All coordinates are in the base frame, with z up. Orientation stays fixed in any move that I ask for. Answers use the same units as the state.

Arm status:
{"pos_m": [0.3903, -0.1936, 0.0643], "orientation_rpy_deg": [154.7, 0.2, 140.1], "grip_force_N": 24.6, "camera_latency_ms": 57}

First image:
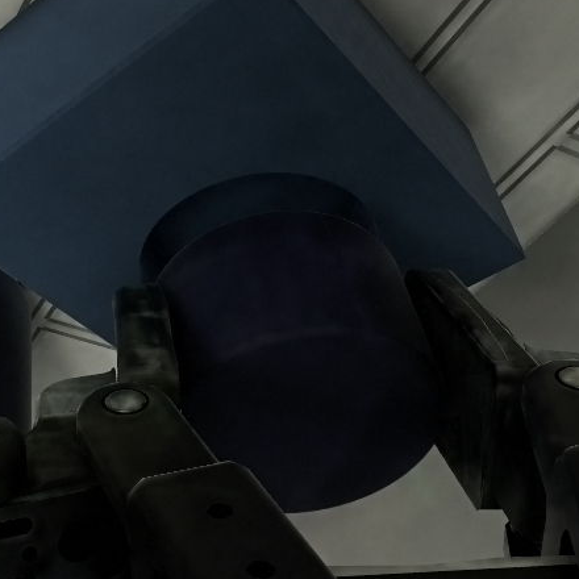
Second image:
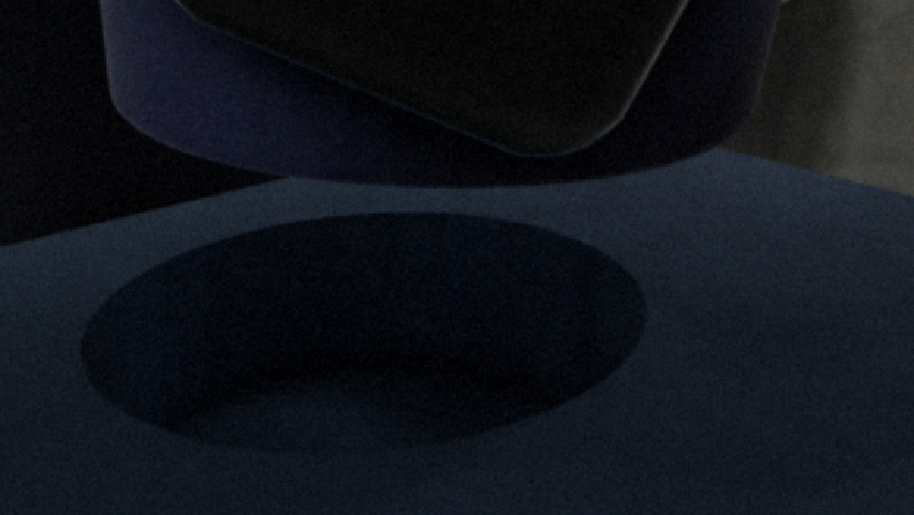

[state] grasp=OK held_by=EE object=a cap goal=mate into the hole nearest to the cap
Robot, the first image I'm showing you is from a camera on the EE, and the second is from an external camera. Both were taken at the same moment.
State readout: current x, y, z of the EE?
[0.3903, -0.1936, 0.0643]

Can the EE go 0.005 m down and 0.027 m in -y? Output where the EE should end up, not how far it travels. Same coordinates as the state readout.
[0.3903, -0.2206, 0.0593]

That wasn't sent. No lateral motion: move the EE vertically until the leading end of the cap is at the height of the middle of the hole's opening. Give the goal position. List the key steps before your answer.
Now at [0.3903, -0.1936, 0.0643]
Move by [0.0000, 0.0000, -0.0158]
x: 0.3903 + 0.0000 = 0.3903
y: -0.1936 + 0.0000 = -0.1936
z: 0.0643 - 0.0158 = 0.0485
Answer: [0.3903, -0.1936, 0.0485]
